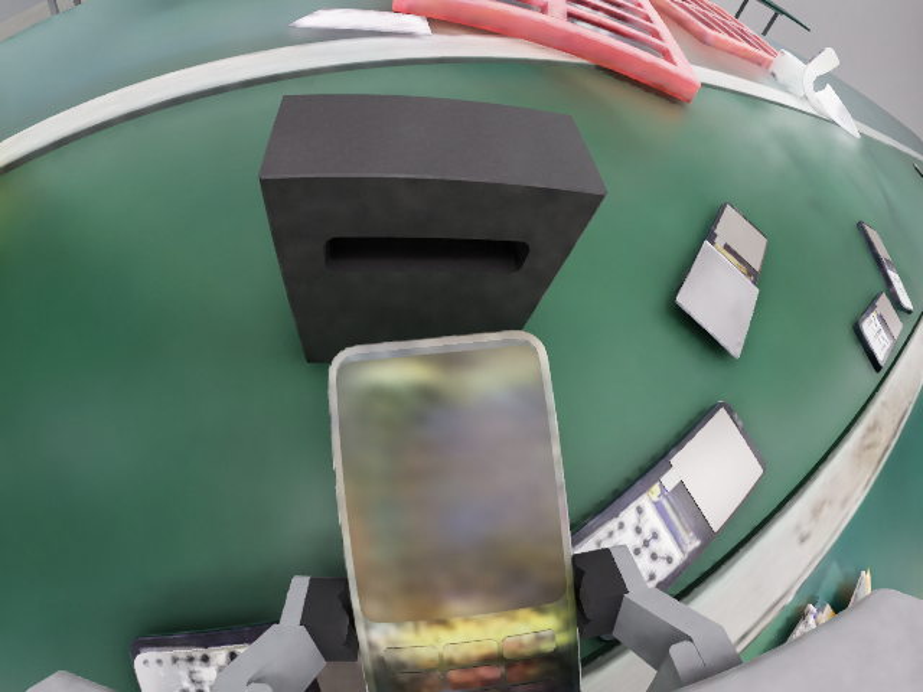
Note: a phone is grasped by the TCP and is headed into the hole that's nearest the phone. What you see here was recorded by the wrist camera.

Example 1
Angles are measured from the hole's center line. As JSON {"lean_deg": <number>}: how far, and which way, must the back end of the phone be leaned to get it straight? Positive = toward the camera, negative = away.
{"lean_deg": 12}
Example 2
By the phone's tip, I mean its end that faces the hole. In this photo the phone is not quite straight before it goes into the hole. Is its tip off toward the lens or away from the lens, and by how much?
Toward the lens, 12°
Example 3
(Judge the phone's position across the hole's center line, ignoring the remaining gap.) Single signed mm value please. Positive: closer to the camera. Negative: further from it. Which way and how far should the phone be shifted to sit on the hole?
2.5
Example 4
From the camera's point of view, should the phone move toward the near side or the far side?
Toward the near side.
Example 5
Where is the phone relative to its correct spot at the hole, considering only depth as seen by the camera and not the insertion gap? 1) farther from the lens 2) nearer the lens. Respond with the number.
1
